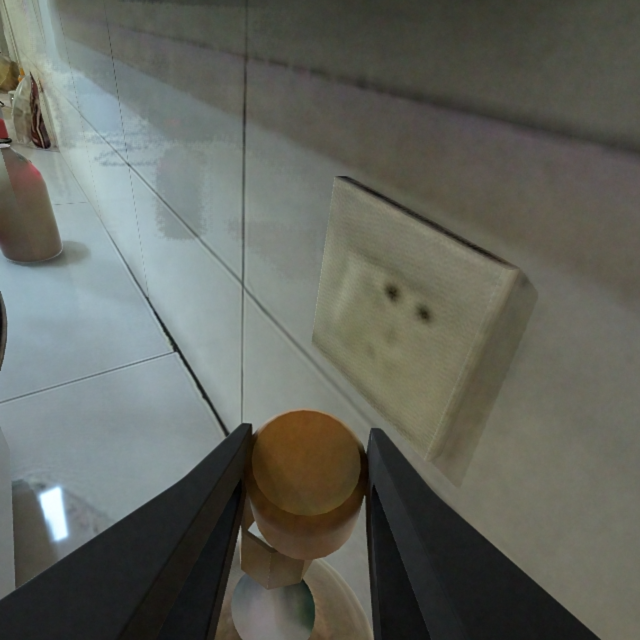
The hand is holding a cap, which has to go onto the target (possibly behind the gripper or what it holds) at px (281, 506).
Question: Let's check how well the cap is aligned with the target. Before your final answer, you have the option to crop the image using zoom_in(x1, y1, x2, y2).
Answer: zoom_in(170, 380, 420, 630)
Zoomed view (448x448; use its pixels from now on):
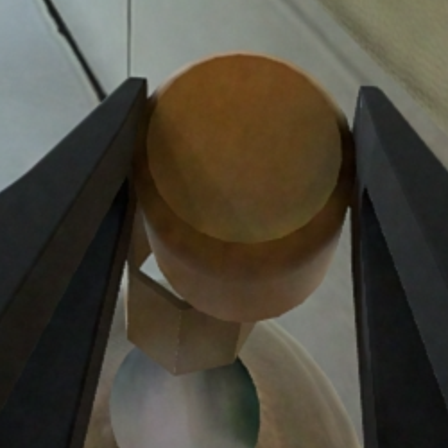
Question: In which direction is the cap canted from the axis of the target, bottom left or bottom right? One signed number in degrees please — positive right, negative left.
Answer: 1
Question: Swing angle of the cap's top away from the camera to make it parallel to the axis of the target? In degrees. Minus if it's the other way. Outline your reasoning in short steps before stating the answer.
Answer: If it were straight, the cap would be seen about 31° from end-on
It's seen about 20° from end-on
Its top leans 31 - 20 = 11° towards the camera, so its bottom points away from the camera
Answer: 11
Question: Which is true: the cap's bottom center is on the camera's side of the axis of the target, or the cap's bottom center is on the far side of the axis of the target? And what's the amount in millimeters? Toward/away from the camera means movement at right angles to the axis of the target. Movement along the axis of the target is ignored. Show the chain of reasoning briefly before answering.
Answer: Bottom at [243, 213], target at [200, 226]
Gap along the axis ≈ 4.7 mm
Pushed straight on, it lands at [241, 227]
Its miss has a component of 4.4 px away from the camera
Scale that way ≈ 5.41 px/mm
Offset = 4.4 / 5.41 = 0.8 mm
Answer: Far side, 0.8 mm
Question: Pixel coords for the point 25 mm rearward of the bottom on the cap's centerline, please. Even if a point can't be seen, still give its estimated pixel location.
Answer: [253, 151]
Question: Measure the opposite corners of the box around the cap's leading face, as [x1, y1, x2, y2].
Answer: [146, 122, 338, 322]
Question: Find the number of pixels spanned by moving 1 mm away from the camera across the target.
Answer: 5.4
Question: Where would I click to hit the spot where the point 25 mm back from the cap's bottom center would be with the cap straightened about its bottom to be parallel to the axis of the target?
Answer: [259, 124]
